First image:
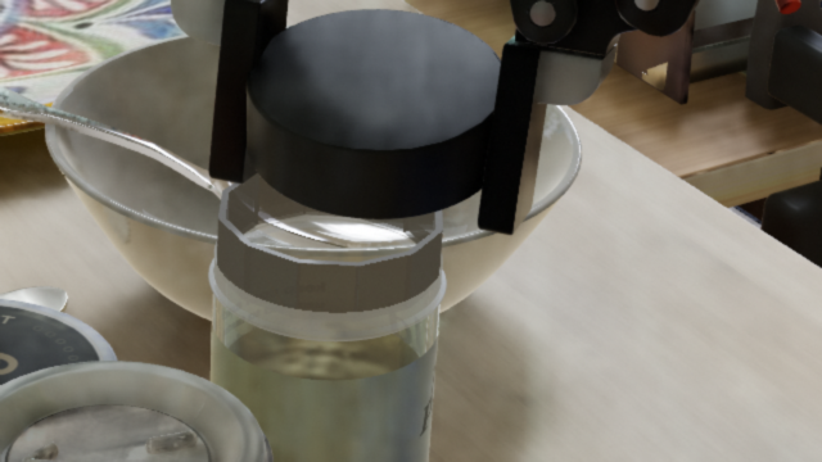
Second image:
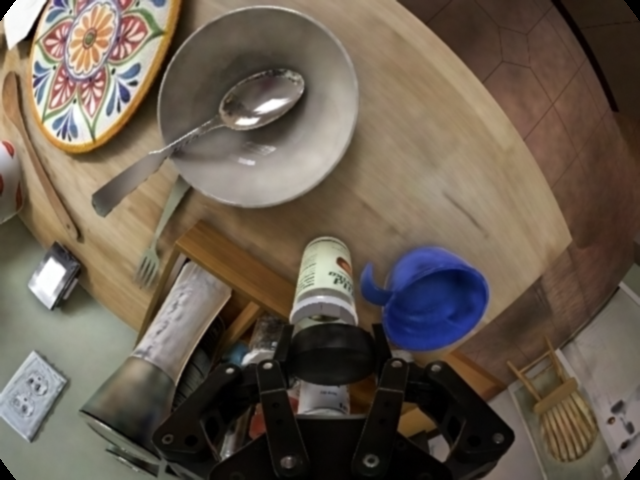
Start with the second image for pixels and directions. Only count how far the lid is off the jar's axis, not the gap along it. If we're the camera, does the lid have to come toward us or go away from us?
away from us

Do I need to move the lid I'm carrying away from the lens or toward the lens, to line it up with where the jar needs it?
I need to move it away from the lens.

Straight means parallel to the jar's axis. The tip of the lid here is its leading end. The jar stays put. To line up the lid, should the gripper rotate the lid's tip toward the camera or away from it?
Rotate the tip 9° away from the camera.

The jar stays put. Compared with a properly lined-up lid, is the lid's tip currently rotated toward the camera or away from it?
The tip is rotated 9° toward the camera.

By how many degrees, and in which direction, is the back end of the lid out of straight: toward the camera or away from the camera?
9°, away from the camera

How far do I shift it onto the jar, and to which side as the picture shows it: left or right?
6.4 mm to the left

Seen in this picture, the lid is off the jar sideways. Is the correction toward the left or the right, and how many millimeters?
Toward the left, 6.4 mm
